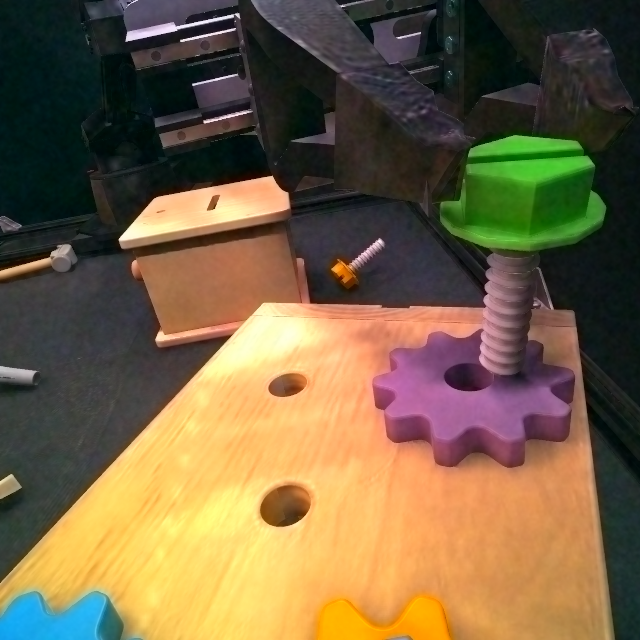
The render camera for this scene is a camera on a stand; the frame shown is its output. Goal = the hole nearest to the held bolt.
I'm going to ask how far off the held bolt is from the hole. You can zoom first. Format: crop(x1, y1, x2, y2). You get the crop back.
crop(390, 210, 640, 460)
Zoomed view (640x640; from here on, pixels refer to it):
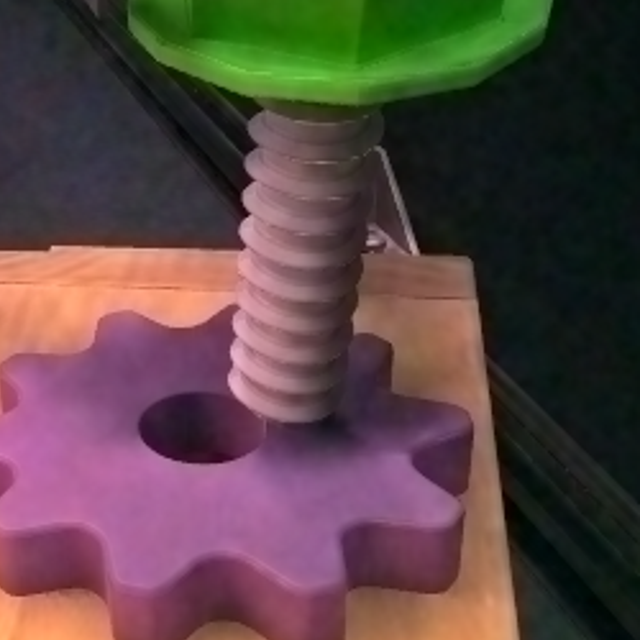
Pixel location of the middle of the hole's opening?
(201, 426)
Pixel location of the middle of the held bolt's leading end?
(279, 396)
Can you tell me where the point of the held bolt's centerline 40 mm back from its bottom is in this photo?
(315, 72)
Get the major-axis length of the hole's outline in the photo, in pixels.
127 px
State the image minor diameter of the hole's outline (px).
71 px
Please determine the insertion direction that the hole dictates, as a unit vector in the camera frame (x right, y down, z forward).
[0.16, 0.87, 0.47]
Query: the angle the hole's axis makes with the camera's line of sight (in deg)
54°
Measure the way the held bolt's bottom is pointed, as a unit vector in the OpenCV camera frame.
[0.13, 0.79, 0.60]
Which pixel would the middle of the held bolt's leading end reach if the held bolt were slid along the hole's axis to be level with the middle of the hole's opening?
(279, 406)
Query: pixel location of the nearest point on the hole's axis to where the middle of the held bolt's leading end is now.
(201, 415)
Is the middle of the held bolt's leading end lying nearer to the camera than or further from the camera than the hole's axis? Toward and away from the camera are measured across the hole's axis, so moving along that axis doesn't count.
Further
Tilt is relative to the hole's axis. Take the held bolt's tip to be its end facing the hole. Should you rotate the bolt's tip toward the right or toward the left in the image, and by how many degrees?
Toward the right, 4°
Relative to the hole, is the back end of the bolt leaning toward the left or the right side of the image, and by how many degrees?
Toward the right side, 4 degrees
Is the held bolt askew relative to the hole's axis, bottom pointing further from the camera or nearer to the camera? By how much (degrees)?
Further, 8°
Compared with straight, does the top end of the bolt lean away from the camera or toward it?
toward
